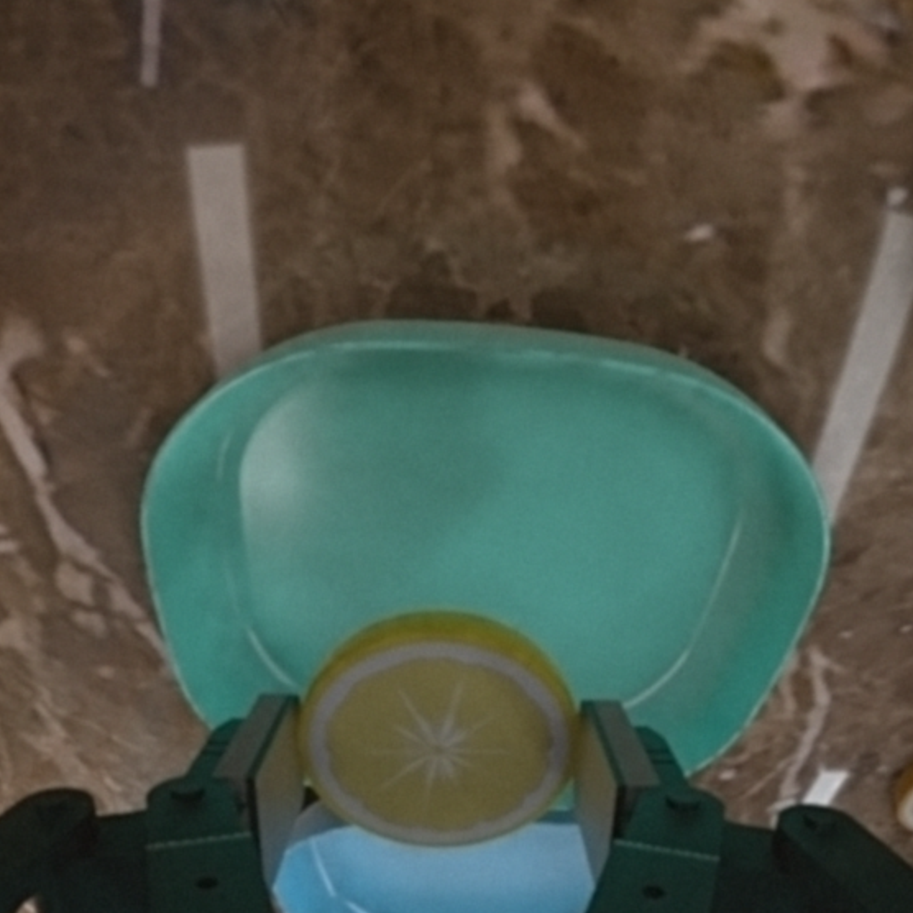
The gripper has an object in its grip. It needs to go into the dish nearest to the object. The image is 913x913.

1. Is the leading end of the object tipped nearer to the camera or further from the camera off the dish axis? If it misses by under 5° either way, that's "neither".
further
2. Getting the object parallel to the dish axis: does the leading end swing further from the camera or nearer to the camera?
nearer
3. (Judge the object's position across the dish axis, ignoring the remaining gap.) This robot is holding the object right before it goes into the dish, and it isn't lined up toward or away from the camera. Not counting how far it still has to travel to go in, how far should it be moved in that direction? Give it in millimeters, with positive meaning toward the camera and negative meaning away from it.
+1.1 mm
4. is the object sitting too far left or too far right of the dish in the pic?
too far left
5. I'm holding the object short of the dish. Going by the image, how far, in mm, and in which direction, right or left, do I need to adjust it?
6.8 mm, right
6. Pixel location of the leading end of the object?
[439, 722]
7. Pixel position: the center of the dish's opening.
[477, 640]
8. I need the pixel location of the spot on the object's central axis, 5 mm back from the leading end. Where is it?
[438, 739]
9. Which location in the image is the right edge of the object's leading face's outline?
[572, 725]
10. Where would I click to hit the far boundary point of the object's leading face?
[437, 818]
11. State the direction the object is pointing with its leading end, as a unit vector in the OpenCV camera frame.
[0.01, -0.55, 0.83]
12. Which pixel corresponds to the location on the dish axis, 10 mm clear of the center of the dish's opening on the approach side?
[476, 678]
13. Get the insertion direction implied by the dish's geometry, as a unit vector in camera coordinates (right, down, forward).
[0.04, -0.76, 0.65]
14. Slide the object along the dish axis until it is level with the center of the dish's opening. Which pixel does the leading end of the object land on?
[444, 642]
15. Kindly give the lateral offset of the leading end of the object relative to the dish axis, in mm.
6.9 mm
